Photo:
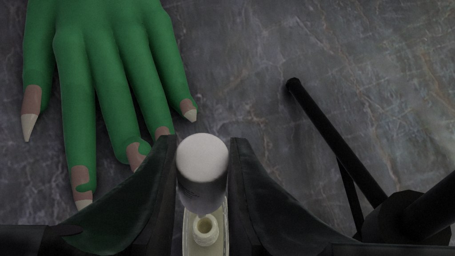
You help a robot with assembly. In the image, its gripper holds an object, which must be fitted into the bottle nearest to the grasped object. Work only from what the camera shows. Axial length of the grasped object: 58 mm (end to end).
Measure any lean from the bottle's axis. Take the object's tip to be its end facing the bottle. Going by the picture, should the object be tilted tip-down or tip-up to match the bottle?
tip-up
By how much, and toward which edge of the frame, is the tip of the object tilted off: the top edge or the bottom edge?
2° toward the bottom edge
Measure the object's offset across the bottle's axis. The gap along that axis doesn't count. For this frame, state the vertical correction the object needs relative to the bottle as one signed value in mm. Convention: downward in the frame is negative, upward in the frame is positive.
+1 mm
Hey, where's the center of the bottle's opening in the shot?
[204, 225]
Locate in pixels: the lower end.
[202, 215]
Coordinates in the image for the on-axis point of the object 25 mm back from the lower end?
[202, 194]
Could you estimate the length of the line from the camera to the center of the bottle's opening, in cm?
20.9 cm
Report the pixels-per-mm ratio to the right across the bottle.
2.3
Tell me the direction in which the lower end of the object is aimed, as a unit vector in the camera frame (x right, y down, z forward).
[-0.04, 0.45, 0.89]
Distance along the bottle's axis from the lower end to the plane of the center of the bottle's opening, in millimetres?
Unclear from nearly end-on: roughly 6 to 28 mm. A look from the side would settle it.
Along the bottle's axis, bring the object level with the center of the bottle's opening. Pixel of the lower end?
[203, 227]
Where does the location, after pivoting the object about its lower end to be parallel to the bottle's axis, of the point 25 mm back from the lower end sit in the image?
[201, 197]
